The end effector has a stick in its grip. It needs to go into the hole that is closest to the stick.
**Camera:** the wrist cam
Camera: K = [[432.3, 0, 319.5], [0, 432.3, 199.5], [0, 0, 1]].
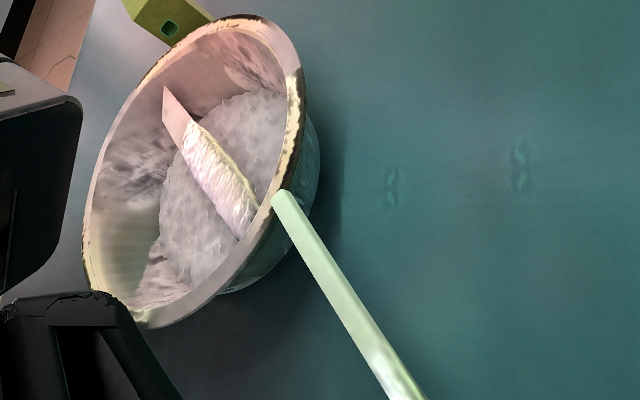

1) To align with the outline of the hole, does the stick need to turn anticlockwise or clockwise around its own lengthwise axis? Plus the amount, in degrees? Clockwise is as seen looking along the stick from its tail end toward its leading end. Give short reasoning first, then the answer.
Across its leading end, its midline runs from (273, 204) to (286, 189)
Matched to the hole, that would run from (273, 203) to (286, 189)
So it's rolled about 1° anticlockwise
Final answer: clockwise, 1°
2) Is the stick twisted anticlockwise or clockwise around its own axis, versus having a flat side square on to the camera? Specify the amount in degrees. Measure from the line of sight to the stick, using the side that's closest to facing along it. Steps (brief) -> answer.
Across its leading end, its midline runs from (273, 204) to (286, 189)
Square to the camera, that would run from (271, 202) to (288, 191)
So it's rolled about 22° anticlockwise
Final answer: anticlockwise, 22°
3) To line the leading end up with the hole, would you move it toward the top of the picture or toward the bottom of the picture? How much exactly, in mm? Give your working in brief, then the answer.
Leading end at (279, 196), hole at (169, 28)
Gap along the axis ≈ 143.3 mm
Pushed straight in, it lands at (162, 18)
Its miss has a component of 11.3 px toward the top of the picture
Scale that way ≈ 1.97 px/mm
Offset = 11.3 / 1.97 = 5.7 mm
Final answer: down, 5.7 mm
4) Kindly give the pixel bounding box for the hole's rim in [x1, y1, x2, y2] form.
[161, 20, 177, 36]
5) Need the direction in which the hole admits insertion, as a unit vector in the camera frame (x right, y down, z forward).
[-0.48, -0.64, 0.61]
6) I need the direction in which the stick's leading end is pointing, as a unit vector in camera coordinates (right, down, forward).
[-0.48, -0.64, 0.61]
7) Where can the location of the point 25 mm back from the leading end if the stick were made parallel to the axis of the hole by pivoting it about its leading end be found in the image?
(318, 254)
